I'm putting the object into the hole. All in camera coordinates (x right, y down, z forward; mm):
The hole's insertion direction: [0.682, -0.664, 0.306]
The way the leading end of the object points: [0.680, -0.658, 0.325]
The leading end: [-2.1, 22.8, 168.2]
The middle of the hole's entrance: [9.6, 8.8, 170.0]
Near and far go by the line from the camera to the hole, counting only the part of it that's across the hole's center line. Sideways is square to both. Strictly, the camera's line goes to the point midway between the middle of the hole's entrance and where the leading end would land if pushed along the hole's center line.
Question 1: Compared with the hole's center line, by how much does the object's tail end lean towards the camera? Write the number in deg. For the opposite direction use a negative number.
+1
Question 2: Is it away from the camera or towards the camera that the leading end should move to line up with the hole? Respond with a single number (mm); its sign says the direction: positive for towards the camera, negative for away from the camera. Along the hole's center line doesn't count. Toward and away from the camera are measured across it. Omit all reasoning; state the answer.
+4
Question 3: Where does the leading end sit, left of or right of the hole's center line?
Right
